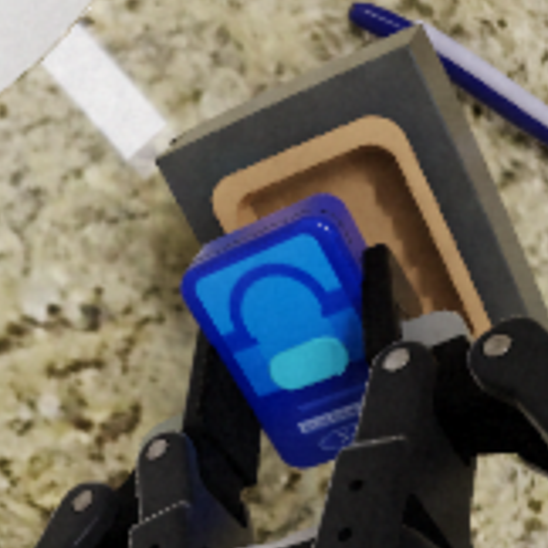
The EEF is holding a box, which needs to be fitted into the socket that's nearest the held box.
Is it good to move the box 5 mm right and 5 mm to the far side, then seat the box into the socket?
Not yet. That move goes the wrong way. Tilt the box's tail end 3 deg left, pivoting on its leading end. Move the box 5 mm right and 5 mm to the near side. Then slide it straight in.
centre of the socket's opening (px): [357, 278]
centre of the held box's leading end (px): [318, 318]
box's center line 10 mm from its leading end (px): [311, 338]
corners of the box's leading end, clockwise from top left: [191, 248], [336, 182], [441, 385], [302, 434]
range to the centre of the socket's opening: 22.3 cm
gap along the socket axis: 17 mm
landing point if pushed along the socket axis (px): [331, 287]
